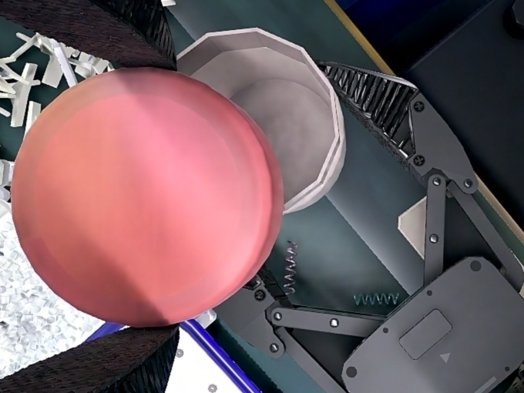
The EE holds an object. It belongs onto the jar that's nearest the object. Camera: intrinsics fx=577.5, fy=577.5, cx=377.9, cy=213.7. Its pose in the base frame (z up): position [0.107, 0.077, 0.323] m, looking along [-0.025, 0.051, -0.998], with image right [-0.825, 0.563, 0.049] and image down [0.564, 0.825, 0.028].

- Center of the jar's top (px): (244, 123)
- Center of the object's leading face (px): (169, 197)
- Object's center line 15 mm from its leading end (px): (153, 197)
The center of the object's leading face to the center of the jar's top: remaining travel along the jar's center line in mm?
Can't tell exactly when looking along the axis: roughly 1 to 25 mm. A look from the side would help.
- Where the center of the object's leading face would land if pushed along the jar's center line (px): (186, 197)
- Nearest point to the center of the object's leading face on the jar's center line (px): (233, 115)
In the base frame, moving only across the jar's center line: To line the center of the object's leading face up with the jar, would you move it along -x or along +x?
-x
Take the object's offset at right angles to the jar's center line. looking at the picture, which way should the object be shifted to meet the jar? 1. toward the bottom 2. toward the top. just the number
2
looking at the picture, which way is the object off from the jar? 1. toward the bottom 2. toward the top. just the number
1
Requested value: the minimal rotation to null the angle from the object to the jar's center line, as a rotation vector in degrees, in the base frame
[-1, -2, 0]
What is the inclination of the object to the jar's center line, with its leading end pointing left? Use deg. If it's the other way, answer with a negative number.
-2
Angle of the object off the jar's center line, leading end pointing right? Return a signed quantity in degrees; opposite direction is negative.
2
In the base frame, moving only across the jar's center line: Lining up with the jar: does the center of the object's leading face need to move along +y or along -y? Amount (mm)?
11.2 mm -y
